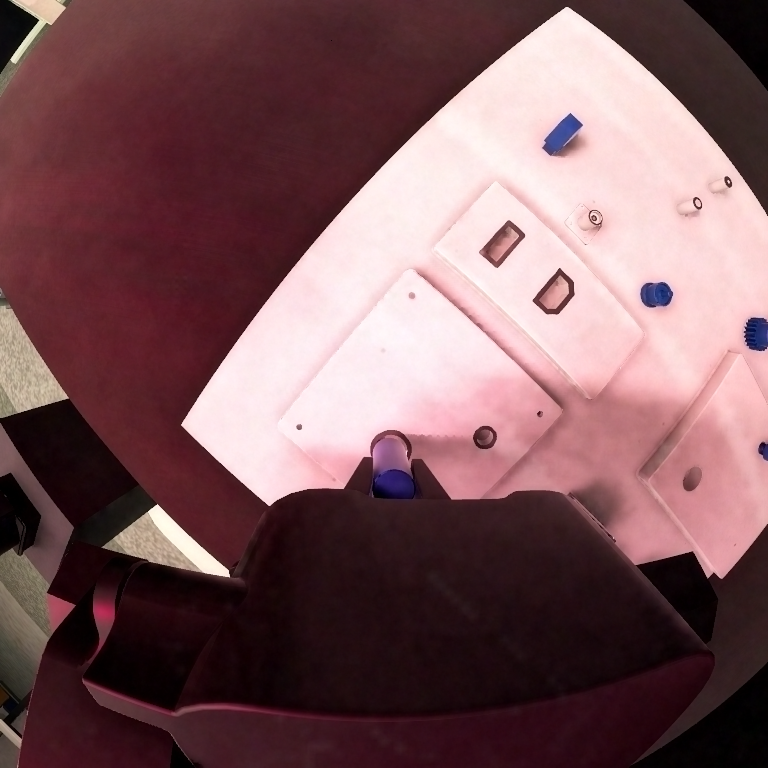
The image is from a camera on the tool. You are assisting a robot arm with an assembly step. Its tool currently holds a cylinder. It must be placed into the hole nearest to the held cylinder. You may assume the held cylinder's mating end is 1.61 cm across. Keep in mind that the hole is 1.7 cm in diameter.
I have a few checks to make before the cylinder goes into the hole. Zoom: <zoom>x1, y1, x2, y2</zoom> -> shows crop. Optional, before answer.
<zoom>320, 400, 460, 540</zoom>
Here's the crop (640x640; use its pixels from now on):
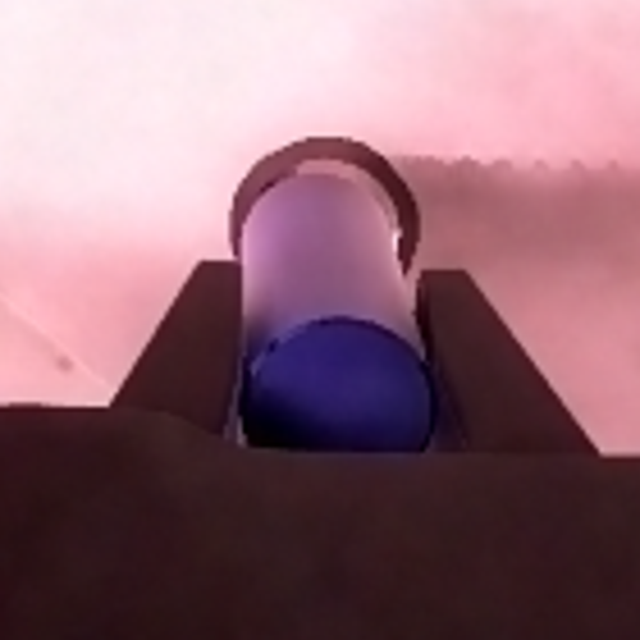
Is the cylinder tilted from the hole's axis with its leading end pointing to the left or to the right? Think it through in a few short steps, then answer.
Leading end at (316, 244)
30 mm back along its center line: (327, 332)
If it were straight, that would be at (295, 353)
The difference has a component of 27.2 px to the right
At about 10.98 px/mm, that's 27.2 / 10.98 = 2.5 mm
Its tail end leans asin(2.5 / 30) = 5° that way, so its leading end points to the left
Answer: left
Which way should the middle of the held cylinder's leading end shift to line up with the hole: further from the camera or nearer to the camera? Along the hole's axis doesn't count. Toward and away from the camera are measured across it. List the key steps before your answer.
Leading end at (316, 244), hole at (324, 230)
Gap along the axis ≈ 12.1 mm
Pushed straight in, it lands at (322, 208)
Its miss has a component of 21.6 px nearer to the camera
Scale that way ≈ 8.24 px/mm
Offset = 21.6 / 8.24 = 2.6 mm
Answer: further
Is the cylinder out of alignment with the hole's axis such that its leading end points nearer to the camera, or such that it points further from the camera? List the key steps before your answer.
If it were straight, the cylinder would be seen about 20° from end-on
It's seen about 16° from end-on
Its tail end leans 20 - 16 = 4° nearer to the camera, so its leading end points further from the camera
Answer: further
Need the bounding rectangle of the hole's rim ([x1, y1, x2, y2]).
[250, 159, 398, 300]
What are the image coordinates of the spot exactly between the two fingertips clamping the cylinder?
(311, 304)
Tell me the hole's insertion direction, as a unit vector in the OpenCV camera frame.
[0.07, -0.16, 0.98]
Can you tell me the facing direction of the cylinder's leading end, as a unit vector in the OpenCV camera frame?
[-0.02, -0.09, 1.00]
